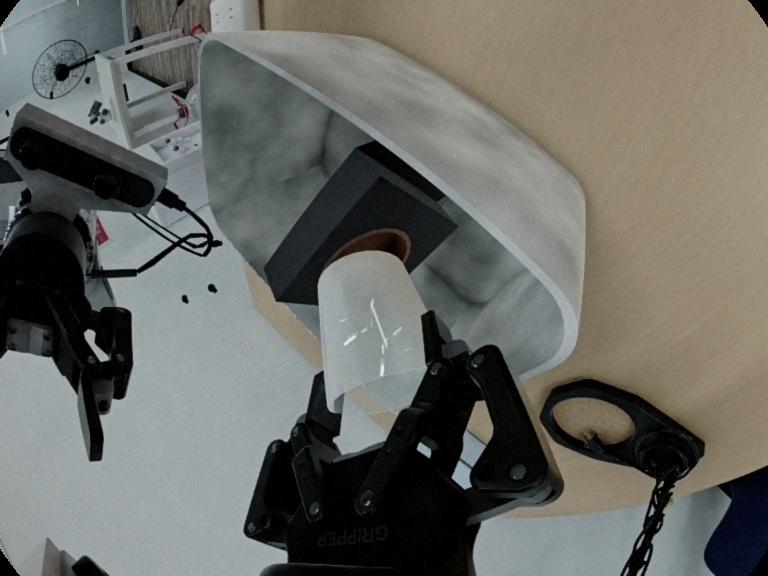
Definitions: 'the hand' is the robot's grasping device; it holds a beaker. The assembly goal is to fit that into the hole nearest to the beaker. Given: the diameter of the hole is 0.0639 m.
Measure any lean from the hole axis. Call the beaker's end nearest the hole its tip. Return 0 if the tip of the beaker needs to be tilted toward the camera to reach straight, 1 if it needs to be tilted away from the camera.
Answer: 0
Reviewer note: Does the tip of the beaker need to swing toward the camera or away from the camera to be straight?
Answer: The tip needs to swing 8° toward the camera.
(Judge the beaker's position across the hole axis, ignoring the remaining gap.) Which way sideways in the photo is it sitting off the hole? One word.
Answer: left
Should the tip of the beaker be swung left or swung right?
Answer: It should be swung left.
